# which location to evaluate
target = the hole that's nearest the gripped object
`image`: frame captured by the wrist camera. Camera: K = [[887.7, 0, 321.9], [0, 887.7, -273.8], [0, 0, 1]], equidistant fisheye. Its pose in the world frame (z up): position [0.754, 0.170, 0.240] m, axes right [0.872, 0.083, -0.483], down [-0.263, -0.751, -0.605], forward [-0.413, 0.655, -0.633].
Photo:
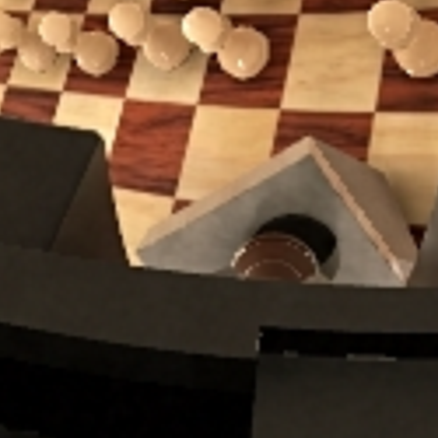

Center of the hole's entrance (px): [294, 255]
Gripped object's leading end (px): [275, 270]
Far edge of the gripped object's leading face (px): [273, 308]
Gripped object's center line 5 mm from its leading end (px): [274, 278]
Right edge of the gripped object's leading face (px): [317, 273]
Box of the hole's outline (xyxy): [248, 213, 340, 296]
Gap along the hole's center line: 0.22 cm
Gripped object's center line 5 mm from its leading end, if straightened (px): [274, 278]
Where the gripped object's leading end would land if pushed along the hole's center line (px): [275, 267]
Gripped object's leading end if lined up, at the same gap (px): [294, 258]
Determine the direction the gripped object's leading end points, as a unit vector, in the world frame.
[-0.49, 0.41, -0.77]
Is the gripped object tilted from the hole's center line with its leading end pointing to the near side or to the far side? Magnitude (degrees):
Unclear from this view: somewhere between 23 deg to the near side and 10 deg to the far side. I'd look again from closer, or from another side.
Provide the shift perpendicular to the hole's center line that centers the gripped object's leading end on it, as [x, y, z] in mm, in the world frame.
[3.8, 2.8, -0.9]
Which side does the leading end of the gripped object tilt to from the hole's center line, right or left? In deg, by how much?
Unclear from this view: probably between 11 deg left and 19 deg right. A closer look or another angle would help.
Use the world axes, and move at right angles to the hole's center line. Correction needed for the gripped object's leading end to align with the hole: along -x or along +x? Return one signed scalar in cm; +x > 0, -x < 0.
0.38
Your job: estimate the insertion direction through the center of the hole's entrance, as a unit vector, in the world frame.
[-0.49, 0.42, -0.76]
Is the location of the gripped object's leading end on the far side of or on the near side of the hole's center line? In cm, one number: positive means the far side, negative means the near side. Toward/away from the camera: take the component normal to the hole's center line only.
0.29
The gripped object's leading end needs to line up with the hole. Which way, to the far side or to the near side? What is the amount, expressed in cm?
Near side, 0.29 cm
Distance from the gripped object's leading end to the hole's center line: 0.48 cm
